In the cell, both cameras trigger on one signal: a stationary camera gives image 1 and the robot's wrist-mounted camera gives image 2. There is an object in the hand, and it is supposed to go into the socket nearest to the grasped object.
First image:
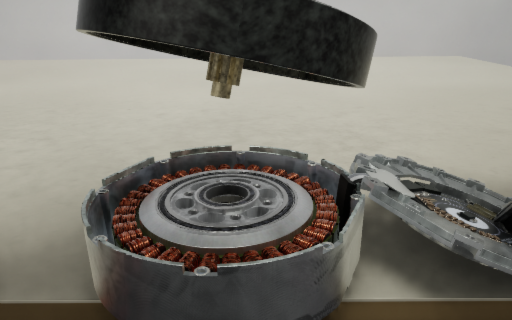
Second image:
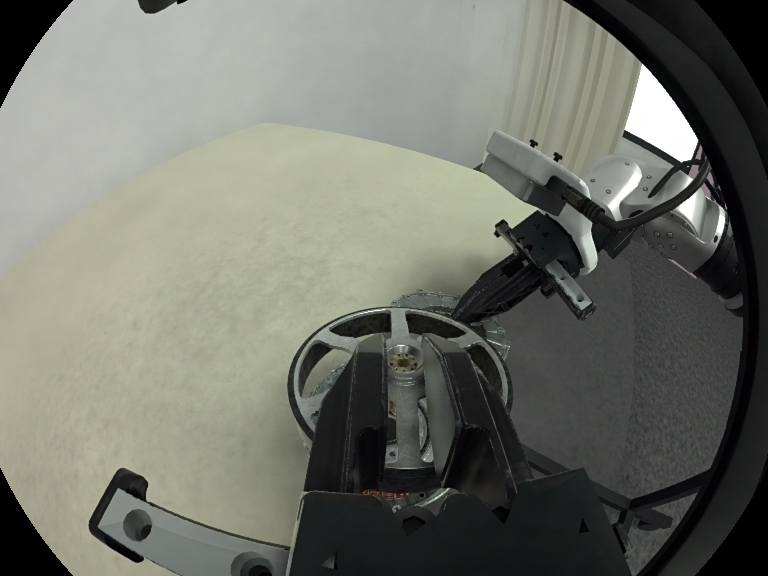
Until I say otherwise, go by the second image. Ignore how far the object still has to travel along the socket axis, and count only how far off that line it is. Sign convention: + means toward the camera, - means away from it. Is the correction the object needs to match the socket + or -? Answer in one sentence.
The correction is -.
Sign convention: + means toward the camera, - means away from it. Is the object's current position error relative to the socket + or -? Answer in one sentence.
The error is +.
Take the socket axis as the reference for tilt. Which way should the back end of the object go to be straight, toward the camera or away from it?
Toward the camera, by 14°.
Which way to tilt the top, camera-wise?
Toward the camera.
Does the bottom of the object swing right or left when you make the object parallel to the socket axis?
left
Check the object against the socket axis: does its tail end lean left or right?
left
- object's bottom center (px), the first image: (220, 97)
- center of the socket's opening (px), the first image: (226, 193)
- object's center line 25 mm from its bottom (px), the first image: (234, 15)
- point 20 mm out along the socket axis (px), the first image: (224, 139)
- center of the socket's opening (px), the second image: (387, 427)
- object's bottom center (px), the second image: (397, 409)
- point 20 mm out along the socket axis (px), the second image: (390, 415)
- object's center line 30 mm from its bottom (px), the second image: (403, 362)
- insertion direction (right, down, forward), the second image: [-0.04, 0.70, 0.71]
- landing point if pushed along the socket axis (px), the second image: (392, 432)
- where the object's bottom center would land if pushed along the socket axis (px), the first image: (224, 197)
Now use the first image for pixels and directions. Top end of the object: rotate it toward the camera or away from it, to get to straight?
Toward
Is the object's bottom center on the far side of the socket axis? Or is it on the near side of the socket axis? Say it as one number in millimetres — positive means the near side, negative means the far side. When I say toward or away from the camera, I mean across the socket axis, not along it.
3.3
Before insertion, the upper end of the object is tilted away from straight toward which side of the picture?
Right
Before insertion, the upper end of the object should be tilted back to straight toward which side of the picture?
Left
